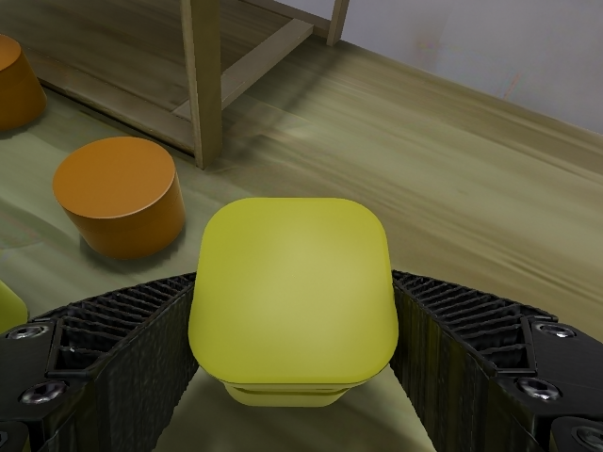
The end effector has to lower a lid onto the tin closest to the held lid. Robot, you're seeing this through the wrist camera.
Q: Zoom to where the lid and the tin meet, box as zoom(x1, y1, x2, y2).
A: zoom(30, 92, 390, 452)
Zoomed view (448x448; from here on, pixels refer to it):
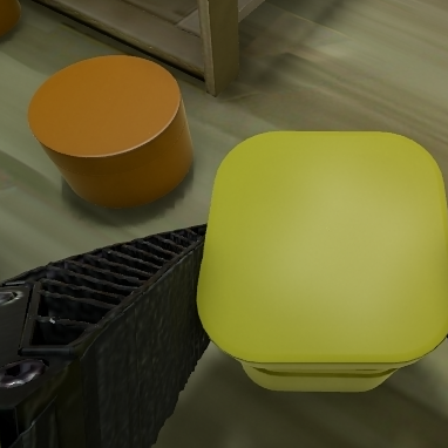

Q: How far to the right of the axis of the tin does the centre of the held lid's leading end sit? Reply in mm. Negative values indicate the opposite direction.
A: -1.5

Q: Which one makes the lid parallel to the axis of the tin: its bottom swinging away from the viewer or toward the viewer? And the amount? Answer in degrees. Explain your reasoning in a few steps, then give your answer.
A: If it were straight, the lid would be seen about 26° from end-on
It's seen about 20° from end-on
Its top leans 26 - 20 = 6° toward the viewer, so its bottom points away from the viewer
Final answer: 6° toward

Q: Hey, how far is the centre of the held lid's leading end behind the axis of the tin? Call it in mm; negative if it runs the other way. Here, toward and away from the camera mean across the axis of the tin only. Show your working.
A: Bottom at (329, 247), tin at (328, 275)
Gap along the axis ≈ 28.5 mm
Pushed straight on, it lands at (319, 288)
Its miss has a component of 14.9 px toward the viewer
Scale that way ≈ 3.18 px/mm
Offset = 14.9 / 3.18 = 4.7 mm
Final answer: -4.7
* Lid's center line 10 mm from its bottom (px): (328, 232)
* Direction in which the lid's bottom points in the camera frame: [-0.01, 0.50, 0.86]
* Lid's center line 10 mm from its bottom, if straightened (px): (333, 228)
